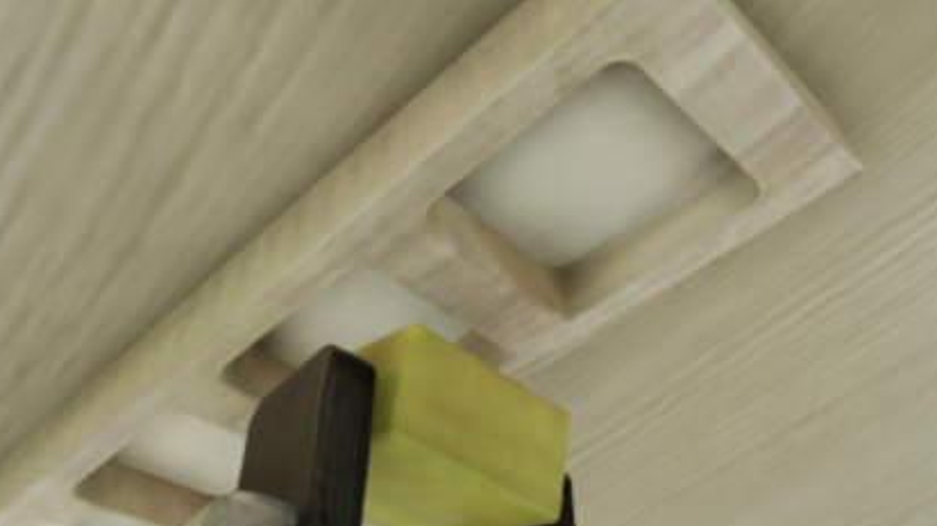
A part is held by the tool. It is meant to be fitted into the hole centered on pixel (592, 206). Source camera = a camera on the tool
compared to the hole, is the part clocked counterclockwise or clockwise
counterclockwise
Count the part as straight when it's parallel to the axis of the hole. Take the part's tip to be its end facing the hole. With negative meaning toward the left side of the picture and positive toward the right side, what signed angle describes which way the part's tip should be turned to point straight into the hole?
-18°
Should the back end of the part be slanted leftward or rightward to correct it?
It should be slanted rightward.
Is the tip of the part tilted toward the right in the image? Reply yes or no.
yes
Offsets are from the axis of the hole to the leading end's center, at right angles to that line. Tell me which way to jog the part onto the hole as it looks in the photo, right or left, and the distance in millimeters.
Right, 30.2 millimeters
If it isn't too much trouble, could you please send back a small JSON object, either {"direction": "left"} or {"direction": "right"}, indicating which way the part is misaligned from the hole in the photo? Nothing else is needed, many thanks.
{"direction": "left"}
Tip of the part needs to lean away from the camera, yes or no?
Yes
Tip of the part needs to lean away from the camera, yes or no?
Yes
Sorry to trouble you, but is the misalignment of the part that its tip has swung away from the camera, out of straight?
No
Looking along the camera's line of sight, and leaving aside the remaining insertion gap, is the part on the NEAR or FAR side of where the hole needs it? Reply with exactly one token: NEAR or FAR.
FAR
